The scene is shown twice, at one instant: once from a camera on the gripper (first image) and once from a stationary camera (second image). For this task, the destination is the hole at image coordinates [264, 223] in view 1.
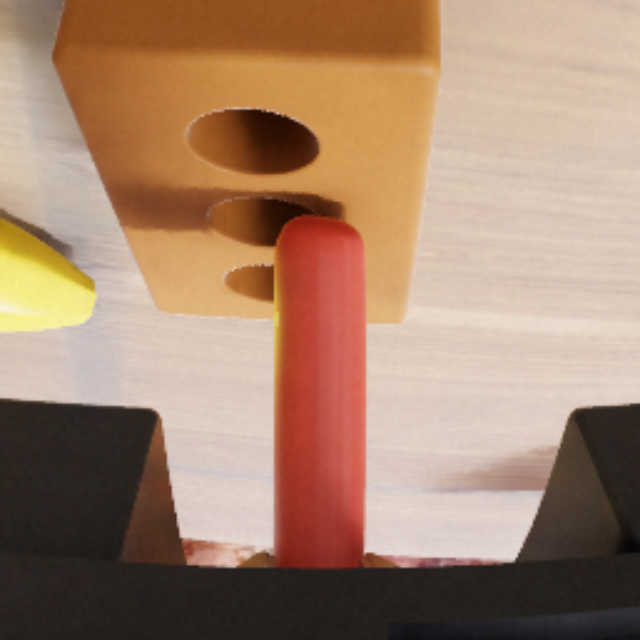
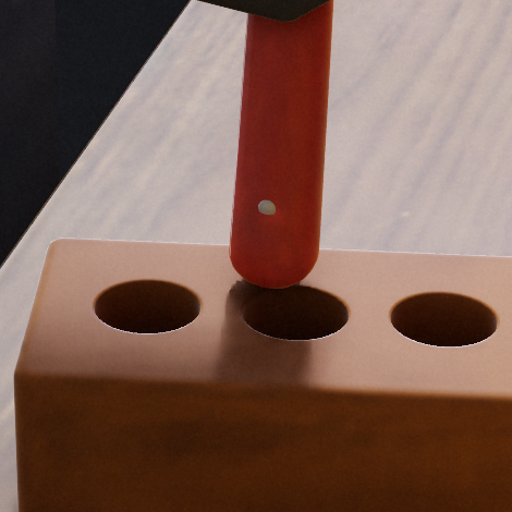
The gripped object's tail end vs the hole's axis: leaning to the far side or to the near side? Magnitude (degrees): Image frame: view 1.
1° to the far side
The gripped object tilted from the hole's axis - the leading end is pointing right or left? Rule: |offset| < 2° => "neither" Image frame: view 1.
neither
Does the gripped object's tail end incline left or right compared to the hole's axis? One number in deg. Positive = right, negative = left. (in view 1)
-1
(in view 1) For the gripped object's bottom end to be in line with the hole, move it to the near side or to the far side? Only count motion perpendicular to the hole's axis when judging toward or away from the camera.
far side
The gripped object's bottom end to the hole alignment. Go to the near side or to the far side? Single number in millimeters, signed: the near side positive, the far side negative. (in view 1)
-5.5
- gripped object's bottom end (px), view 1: (319, 222)
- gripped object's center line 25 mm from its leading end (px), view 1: (307, 364)
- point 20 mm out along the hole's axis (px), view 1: (255, 331)
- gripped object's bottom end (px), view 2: (272, 278)
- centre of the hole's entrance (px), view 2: (295, 312)
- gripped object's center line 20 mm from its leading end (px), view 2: (276, 186)
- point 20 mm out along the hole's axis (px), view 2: (297, 218)
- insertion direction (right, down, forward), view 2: [-0.01, 0.87, 0.49]
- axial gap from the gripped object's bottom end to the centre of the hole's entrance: 1.7 mm
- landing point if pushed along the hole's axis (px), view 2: (272, 286)
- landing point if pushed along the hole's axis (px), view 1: (320, 213)
